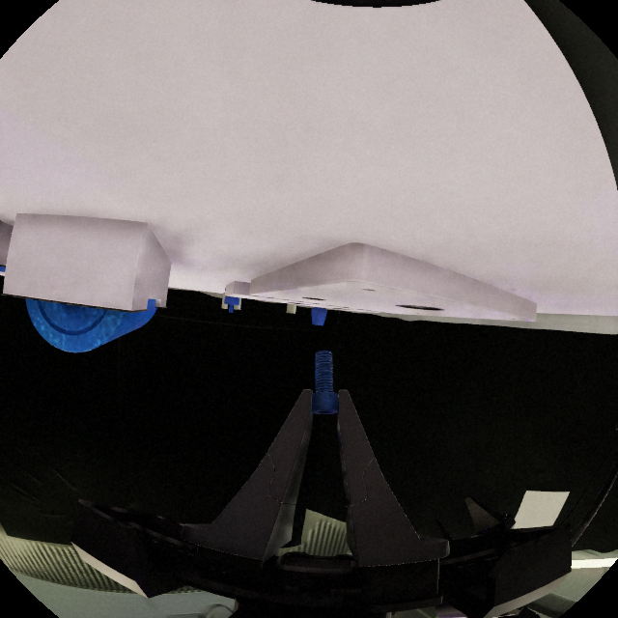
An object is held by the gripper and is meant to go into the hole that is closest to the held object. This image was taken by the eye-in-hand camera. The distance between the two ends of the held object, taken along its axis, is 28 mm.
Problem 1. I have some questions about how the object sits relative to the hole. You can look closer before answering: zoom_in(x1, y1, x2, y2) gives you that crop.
zoom_in(240, 270, 420, 450)
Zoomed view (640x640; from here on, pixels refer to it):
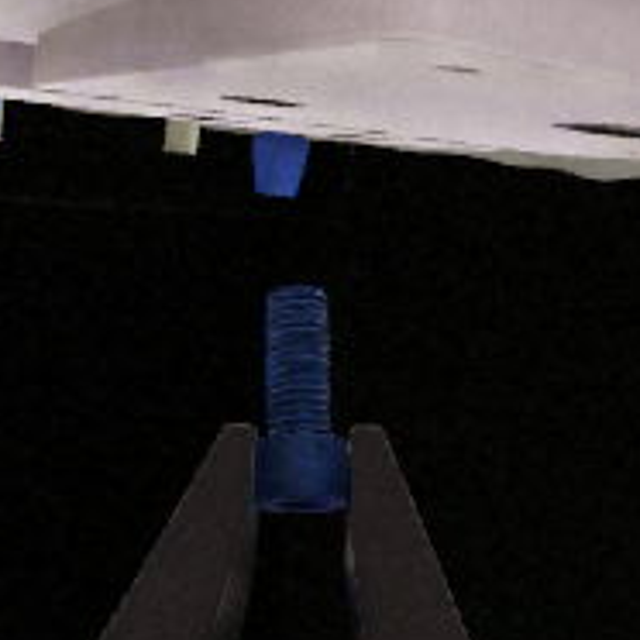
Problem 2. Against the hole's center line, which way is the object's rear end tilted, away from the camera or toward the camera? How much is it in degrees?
Toward, 29°
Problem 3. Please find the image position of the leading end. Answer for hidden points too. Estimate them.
(297, 296)
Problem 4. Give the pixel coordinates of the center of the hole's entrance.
(263, 102)
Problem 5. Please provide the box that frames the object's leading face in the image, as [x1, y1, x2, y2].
[266, 284, 328, 307]
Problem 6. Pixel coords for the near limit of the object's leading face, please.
(297, 284)
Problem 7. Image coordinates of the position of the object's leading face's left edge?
(266, 296)
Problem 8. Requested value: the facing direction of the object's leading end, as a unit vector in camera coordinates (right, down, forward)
[0.00, -0.86, 0.51]
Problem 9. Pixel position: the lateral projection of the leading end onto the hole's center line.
(243, 289)
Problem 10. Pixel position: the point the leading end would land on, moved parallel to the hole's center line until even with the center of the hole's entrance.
(318, 107)
